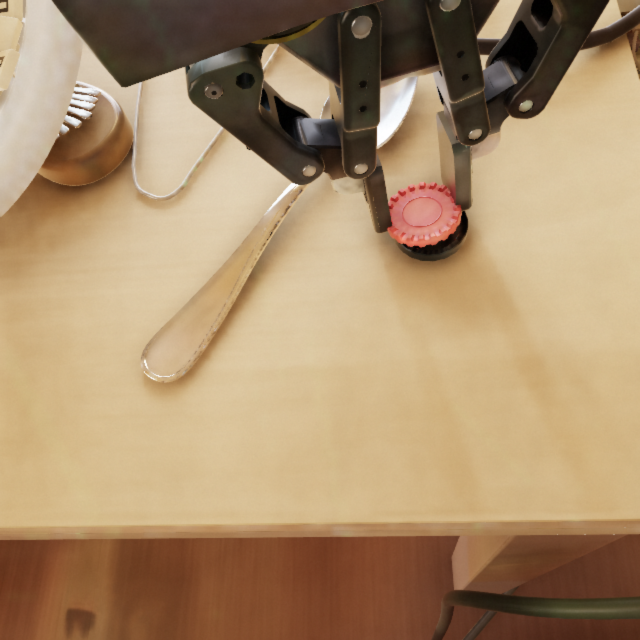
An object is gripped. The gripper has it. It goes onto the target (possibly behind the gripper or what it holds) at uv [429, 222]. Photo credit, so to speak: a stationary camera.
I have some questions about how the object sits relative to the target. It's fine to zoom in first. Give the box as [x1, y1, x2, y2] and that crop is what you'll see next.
[360, 140, 530, 310]
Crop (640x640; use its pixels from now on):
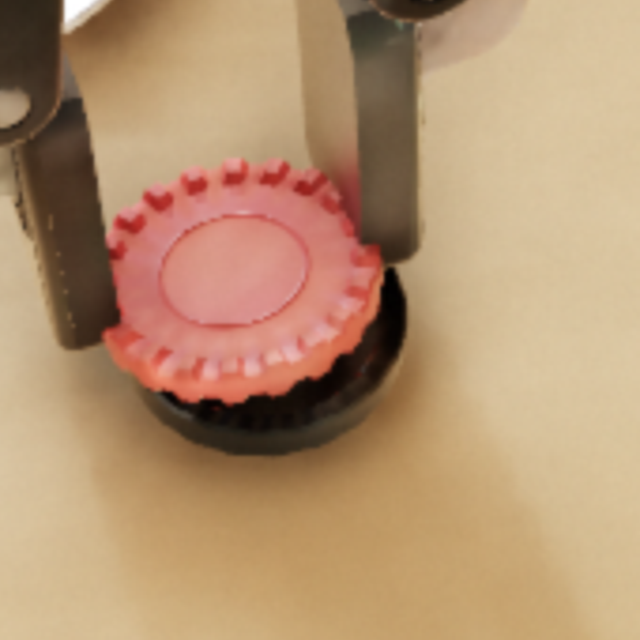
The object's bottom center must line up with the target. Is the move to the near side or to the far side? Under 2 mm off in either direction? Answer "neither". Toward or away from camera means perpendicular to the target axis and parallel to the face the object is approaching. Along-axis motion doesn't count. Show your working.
Bottom at (236, 294), target at (263, 311)
Gap along the axis ≈ 3.3 mm
Pushed straight on, it lands at (236, 310)
Its miss has a component of 1.6 px to the far side
Scale that way ≈ 7.42 px/mm
Offset = 1.6 / 7.42 = 0.2 mm
Answer: neither
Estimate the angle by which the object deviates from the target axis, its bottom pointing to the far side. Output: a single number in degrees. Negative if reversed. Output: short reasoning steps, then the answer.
If it were straight, the object would be seen about 35° from end-on
It's seen about 42° from end-on
Its top leans 42 - 35 = 7° to the far side, so its bottom points to the near side
Answer: -7
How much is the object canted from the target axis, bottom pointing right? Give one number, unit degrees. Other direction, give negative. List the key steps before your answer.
Bottom at (236, 294)
10 mm back along its center line: (227, 232)
If it were straight, that would be at (237, 240)
The difference has a component of 10.2 px left
At about 9.37 px/mm, that's 10.2 / 9.37 = 1.1 mm
Its top leans asin(1.1 / 10) = 6° that way, so its bottom points right
Answer: +6
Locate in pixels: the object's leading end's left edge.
(95, 306)
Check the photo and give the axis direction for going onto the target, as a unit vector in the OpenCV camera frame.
[0.14, 0.43, 0.89]
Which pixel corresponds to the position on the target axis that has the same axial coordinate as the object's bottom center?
(263, 295)
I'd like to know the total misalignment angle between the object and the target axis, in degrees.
9°
